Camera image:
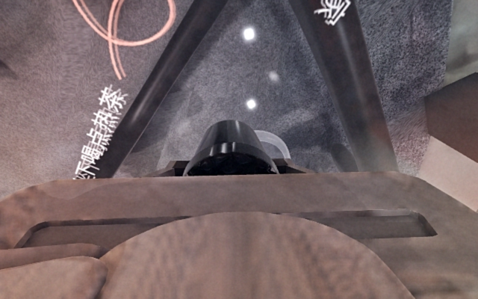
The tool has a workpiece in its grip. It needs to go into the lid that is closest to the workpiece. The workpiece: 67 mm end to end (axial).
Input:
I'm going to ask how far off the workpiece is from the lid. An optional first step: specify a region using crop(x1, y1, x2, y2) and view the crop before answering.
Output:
crop(110, 50, 290, 230)
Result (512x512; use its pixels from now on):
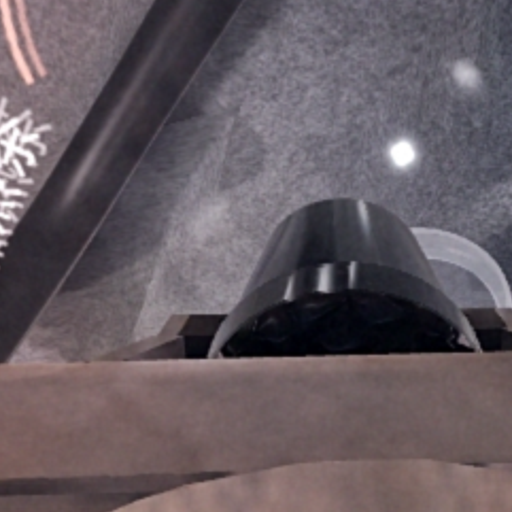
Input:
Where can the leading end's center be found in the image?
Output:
[342, 272]
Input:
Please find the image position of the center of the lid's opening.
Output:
[415, 335]
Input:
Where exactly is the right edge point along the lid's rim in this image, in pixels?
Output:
[503, 327]
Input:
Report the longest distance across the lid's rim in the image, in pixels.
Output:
175 px
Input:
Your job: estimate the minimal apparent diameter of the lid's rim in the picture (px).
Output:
143 px
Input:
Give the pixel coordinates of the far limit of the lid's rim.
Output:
[419, 402]
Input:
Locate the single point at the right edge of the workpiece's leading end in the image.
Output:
[423, 264]
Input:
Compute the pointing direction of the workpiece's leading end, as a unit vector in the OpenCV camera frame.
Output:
[-0.05, -0.49, 0.87]
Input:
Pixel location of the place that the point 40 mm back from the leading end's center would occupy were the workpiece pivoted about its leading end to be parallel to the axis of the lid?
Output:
[342, 348]
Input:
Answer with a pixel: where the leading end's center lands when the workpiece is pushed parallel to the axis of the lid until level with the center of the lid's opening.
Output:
[342, 265]
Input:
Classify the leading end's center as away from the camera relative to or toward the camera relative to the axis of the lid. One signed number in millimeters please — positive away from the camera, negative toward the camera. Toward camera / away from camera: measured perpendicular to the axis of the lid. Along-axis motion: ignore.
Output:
-29.5
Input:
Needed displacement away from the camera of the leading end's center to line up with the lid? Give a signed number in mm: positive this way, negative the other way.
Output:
29.5
